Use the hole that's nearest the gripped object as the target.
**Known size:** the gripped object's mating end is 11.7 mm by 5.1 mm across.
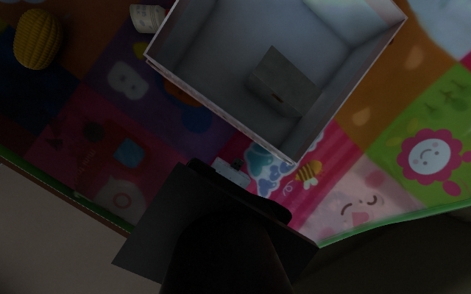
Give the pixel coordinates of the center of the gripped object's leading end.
x=240, y=159
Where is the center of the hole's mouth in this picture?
x=277, y=98
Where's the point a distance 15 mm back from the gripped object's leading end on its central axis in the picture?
x=233, y=169
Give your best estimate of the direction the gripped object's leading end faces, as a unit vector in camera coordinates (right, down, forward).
[0.56, -0.82, -0.08]
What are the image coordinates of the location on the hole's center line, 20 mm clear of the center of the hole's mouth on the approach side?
x=266, y=112
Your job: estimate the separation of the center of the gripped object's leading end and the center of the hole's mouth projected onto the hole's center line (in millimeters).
82.8
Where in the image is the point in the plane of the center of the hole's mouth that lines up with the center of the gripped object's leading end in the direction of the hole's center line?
x=282, y=101
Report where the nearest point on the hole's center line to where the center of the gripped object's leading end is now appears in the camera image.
x=235, y=155
